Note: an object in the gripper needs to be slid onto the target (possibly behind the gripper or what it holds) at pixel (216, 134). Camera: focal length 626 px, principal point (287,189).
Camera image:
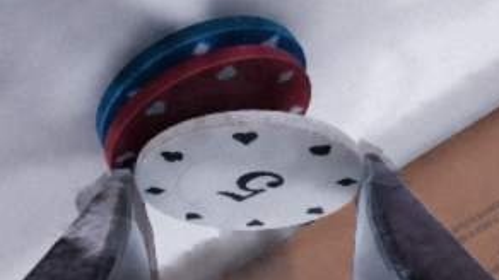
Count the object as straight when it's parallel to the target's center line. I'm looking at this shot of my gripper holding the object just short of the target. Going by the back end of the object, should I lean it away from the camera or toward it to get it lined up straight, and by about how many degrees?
Away from the camera, 5°

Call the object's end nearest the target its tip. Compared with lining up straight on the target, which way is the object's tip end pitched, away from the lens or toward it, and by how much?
Away from the lens, 5°

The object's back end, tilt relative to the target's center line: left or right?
Left

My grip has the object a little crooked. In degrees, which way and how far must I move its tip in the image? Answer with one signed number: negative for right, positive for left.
23°
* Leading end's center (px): (251,171)
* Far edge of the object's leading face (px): (270,215)
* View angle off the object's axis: 62°
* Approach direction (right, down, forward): [-0.44, -0.81, 0.38]
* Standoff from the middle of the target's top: 9.8 mm
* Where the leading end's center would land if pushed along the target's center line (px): (228,128)
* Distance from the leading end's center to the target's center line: 2.5 mm
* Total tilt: 23°
